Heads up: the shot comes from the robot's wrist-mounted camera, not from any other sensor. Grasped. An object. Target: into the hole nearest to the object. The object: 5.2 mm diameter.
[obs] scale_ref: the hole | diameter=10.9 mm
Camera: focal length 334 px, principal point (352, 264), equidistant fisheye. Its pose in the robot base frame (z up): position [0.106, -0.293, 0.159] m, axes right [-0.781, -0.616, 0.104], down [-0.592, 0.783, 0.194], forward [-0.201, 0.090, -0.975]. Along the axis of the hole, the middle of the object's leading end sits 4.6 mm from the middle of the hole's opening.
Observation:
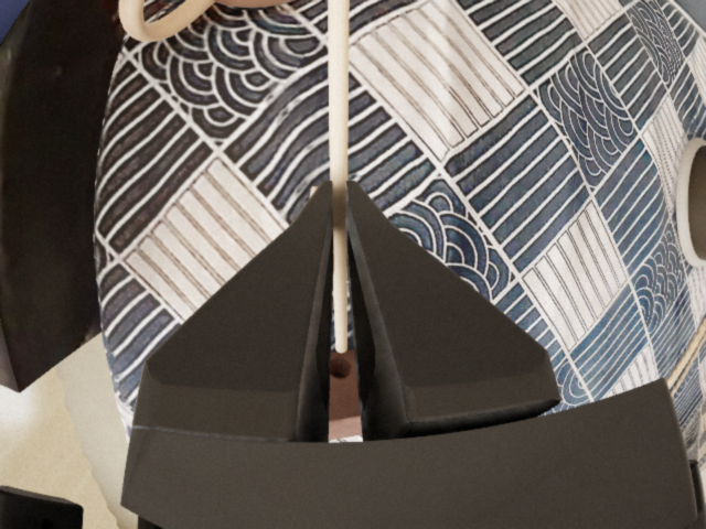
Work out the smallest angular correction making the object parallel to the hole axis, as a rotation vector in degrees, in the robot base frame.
[2, -4, -8]
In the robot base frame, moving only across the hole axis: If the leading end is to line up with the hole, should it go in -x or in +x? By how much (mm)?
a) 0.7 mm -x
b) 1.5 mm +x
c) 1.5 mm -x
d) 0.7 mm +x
c
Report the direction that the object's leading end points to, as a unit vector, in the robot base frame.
[-0.58, 0.68, -0.46]
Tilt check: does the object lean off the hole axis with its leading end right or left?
Right
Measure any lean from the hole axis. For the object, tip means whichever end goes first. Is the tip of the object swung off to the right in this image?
Yes.
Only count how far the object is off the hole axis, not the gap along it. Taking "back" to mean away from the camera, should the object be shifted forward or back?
forward
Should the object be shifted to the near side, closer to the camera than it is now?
Yes
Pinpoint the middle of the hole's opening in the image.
(339, 367)
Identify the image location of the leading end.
(341, 349)
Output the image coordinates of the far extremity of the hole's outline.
(341, 358)
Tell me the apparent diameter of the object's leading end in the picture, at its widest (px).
11 px
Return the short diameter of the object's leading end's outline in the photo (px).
9 px
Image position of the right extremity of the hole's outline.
(351, 370)
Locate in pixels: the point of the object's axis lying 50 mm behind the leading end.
(339, 260)
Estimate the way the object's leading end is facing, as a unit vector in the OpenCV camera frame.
[-0.01, 0.78, 0.62]
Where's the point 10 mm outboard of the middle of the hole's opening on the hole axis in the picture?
(342, 355)
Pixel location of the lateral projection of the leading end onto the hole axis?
(340, 362)
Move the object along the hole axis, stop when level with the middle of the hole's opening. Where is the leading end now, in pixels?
(340, 354)
